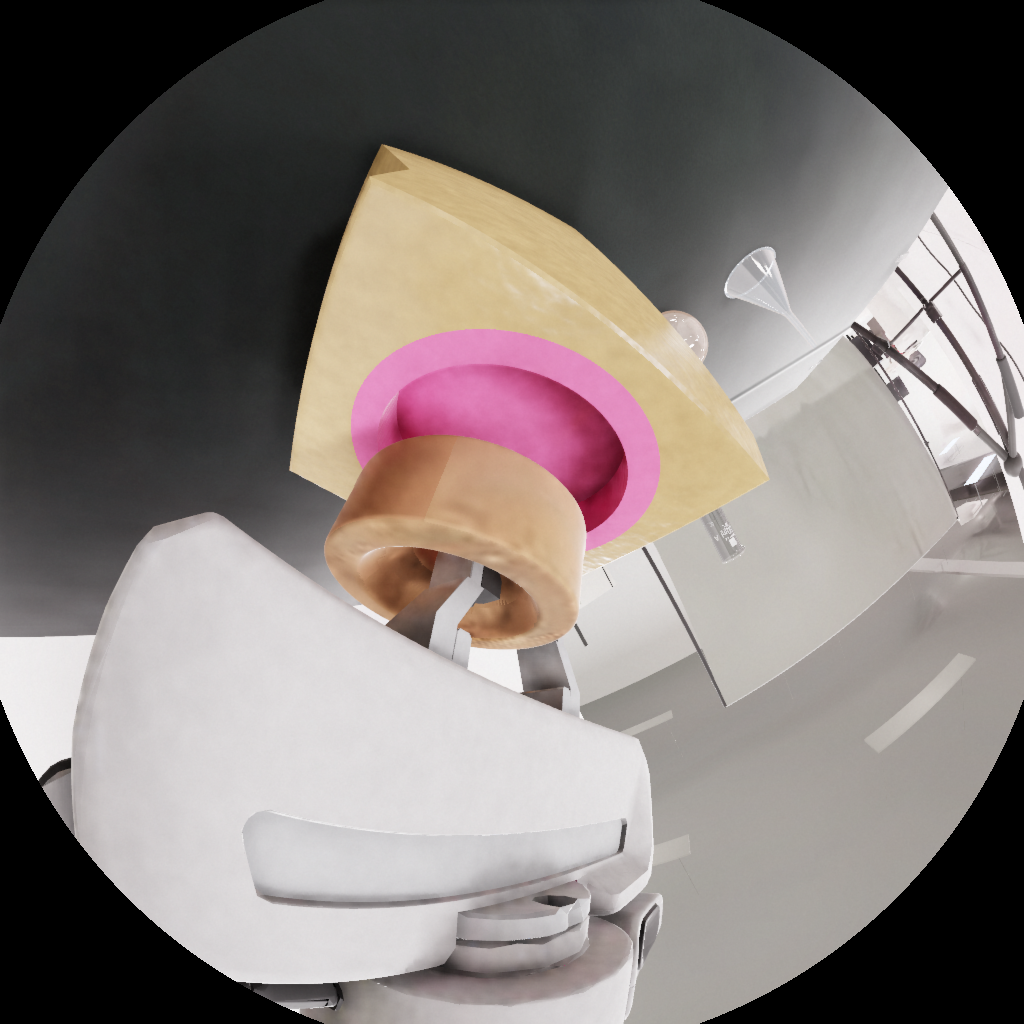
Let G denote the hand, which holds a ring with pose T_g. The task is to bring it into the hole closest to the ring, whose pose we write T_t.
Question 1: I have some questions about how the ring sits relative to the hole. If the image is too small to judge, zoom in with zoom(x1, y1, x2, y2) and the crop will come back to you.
zoom(330, 210, 800, 680)
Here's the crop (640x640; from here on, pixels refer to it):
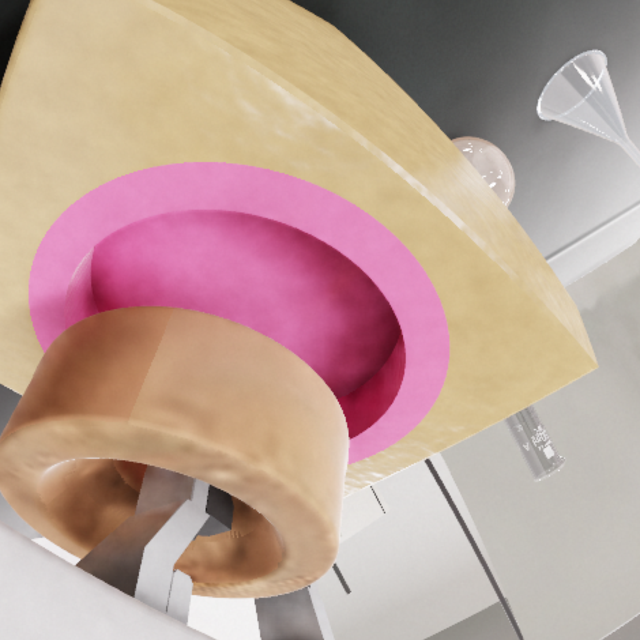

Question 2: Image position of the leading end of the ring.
[188, 428]

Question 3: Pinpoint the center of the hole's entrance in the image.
[227, 362]

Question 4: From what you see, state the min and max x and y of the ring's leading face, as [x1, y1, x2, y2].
[41, 302, 347, 509]

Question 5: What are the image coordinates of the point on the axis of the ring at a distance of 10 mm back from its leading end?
[178, 461]

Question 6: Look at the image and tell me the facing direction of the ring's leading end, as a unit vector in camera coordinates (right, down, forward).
[0.17, -0.76, 0.63]

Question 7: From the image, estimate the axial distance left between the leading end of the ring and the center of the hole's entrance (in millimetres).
13

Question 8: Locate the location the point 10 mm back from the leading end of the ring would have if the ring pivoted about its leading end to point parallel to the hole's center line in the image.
[178, 462]

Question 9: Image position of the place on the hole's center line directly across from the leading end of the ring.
[216, 403]

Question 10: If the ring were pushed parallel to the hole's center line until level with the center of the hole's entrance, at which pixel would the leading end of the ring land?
[199, 389]

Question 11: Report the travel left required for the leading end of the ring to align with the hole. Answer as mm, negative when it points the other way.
-5

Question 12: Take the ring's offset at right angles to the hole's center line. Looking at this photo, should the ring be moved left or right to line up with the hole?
It should be moved right.

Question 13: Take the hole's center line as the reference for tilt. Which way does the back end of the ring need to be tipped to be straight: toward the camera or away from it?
The back end needs to be tipped away from the camera.

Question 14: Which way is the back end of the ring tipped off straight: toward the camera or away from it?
The back end is tipped toward the camera.

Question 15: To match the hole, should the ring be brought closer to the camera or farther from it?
Closer

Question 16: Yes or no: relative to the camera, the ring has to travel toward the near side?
Yes
